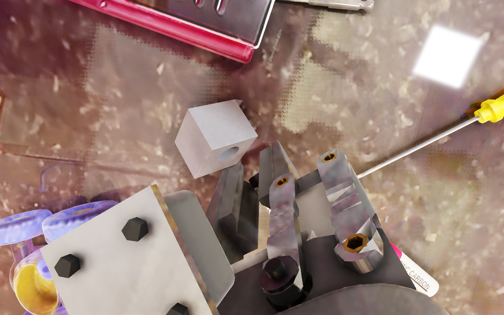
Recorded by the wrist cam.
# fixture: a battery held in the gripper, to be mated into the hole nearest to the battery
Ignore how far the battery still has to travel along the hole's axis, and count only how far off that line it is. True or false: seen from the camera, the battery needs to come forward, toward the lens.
False
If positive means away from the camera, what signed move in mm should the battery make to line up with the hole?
+5.2 mm
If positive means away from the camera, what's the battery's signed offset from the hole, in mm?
-5.2 mm
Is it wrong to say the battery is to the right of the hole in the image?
No
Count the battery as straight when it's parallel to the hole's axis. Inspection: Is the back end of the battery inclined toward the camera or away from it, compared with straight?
The back end is inclined 7° away from the camera.
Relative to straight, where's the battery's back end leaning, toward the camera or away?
It's leaning away from the camera.
